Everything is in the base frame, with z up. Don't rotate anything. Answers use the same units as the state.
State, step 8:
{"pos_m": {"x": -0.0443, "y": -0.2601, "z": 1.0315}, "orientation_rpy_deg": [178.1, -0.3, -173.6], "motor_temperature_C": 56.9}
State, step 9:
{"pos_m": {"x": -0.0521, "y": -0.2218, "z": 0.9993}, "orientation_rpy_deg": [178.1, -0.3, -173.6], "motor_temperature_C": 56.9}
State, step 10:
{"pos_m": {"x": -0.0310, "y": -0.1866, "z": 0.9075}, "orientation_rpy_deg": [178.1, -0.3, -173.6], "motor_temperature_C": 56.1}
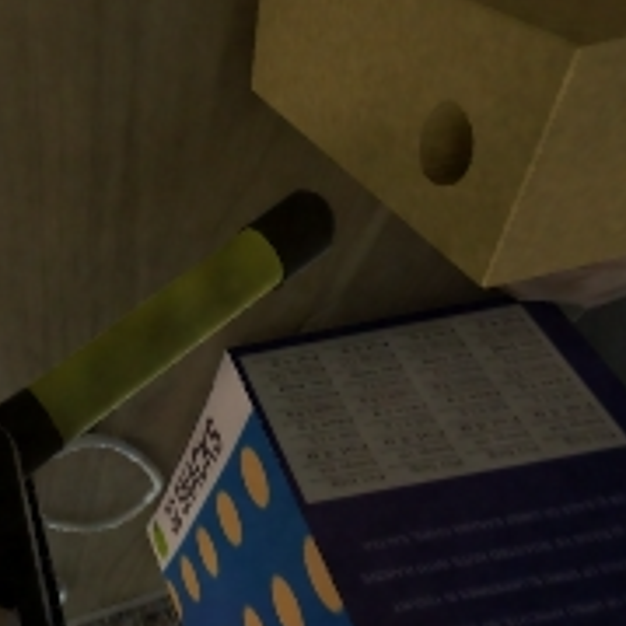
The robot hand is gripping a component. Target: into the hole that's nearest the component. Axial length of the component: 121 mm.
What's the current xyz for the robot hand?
{"x": -0.0310, "y": -0.1866, "z": 0.9075}
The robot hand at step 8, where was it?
{"x": -0.0443, "y": -0.2601, "z": 1.0315}
